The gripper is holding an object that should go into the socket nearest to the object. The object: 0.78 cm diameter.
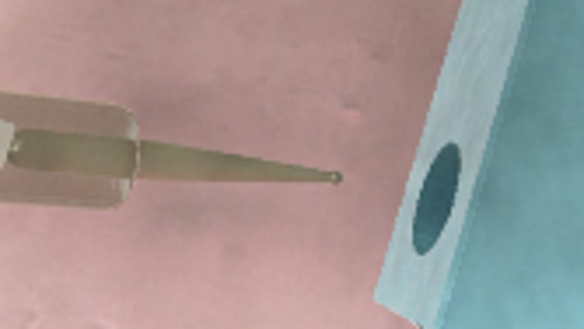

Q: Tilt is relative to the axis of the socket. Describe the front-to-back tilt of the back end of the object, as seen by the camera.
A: Leaning toward the camera
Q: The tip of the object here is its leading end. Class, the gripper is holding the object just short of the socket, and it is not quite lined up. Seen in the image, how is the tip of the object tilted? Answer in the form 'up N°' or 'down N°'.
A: up 11°
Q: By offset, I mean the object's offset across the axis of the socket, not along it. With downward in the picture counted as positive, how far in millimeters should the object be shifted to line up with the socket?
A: -1 mm
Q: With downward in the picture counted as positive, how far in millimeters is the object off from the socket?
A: +1 mm
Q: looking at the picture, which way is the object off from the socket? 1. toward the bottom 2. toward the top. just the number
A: 1
